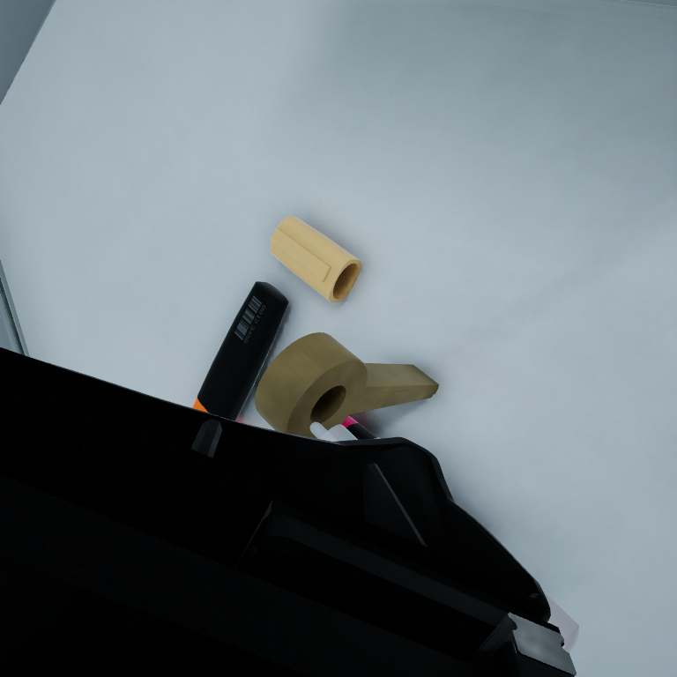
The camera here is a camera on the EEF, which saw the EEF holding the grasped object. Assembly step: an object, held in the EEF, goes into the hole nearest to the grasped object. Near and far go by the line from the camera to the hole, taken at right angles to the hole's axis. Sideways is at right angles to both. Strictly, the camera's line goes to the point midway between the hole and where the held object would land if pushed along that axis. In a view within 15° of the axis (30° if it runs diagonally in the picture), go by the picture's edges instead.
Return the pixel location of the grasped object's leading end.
[311, 424]

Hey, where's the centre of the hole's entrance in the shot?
[328, 404]

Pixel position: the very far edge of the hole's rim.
[335, 412]

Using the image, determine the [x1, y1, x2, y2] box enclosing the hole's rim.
[310, 385, 346, 423]

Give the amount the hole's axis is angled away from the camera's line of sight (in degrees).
63.3

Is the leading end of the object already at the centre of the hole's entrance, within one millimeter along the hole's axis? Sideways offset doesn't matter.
Yes

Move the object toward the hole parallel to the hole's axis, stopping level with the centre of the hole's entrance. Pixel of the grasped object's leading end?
[311, 423]

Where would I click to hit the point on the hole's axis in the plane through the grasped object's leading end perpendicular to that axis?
[329, 405]

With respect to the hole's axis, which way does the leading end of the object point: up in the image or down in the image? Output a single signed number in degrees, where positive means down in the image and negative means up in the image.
-0.9

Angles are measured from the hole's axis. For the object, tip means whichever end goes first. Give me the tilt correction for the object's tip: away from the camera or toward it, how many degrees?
Away from the camera, 3.8°

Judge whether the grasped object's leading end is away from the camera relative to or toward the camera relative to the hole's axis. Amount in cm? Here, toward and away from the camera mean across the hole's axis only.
0.03 cm toward
